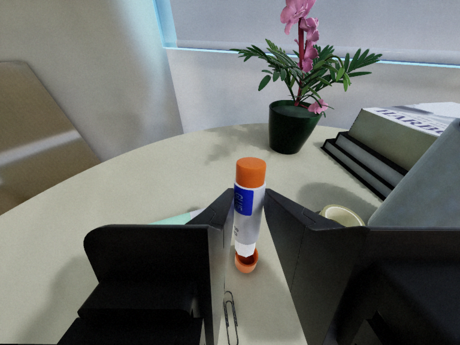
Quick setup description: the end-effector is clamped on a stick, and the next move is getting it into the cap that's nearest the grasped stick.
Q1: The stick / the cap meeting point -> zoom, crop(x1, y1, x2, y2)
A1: crop(180, 180, 300, 300)
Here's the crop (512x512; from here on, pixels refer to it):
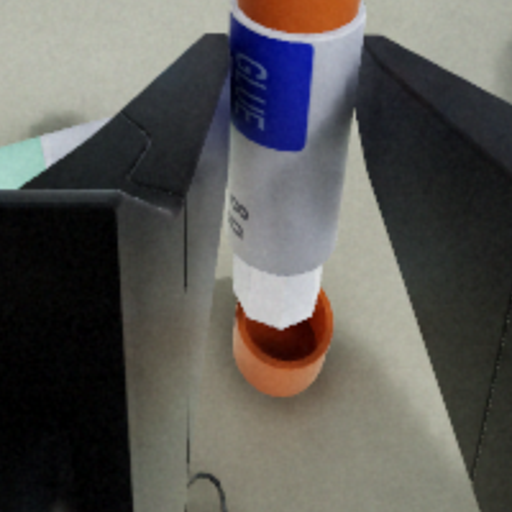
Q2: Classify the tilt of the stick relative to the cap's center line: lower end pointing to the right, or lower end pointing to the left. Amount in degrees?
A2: Right, 5°
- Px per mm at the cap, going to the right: 4.7
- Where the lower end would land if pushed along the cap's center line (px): (268, 328)
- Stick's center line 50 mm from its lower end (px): (291, 81)
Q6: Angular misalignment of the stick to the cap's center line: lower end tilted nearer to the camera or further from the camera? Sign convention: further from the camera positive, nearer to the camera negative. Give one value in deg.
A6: -14
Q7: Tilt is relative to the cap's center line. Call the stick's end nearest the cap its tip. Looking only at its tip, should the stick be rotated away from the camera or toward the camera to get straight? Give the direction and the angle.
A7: Away from the camera, 14°
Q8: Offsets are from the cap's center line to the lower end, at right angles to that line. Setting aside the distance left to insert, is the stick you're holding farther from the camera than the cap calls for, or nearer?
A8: Nearer
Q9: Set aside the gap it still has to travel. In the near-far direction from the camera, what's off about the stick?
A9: It's too near the camera.
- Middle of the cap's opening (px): (284, 315)
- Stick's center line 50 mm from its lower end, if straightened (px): (305, 143)
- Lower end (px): (276, 288)
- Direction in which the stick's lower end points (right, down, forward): [0.00, 0.89, 0.46]
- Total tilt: 14°
